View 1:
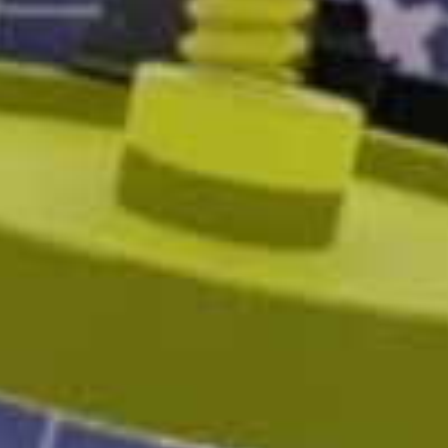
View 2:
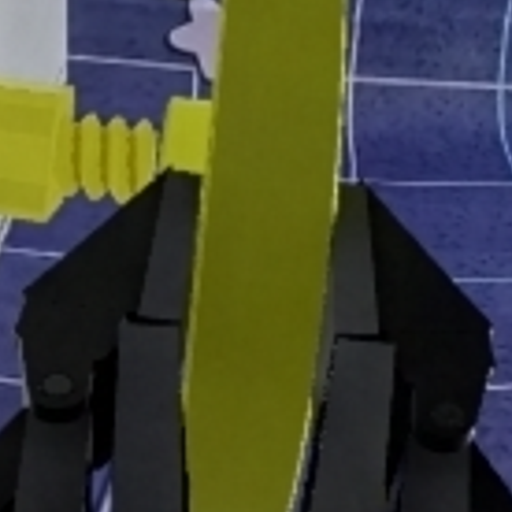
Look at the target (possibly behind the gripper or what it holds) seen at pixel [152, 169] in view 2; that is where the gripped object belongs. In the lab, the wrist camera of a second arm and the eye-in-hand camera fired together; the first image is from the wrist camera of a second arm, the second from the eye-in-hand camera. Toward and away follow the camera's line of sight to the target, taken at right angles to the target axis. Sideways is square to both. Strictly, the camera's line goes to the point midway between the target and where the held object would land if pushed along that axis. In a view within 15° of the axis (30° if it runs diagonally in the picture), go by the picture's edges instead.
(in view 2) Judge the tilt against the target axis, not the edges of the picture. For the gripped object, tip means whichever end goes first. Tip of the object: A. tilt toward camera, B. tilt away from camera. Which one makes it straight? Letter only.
A
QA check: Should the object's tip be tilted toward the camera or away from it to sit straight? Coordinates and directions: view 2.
The tip should be tilted 2° toward the camera.
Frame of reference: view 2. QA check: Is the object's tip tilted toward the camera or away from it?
The tip is tilted 2° away from the camera.
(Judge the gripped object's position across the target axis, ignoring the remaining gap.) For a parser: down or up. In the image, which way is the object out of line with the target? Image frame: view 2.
down
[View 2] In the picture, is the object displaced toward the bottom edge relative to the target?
Yes
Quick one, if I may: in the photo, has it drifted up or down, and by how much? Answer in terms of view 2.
Down, 1.7 mm
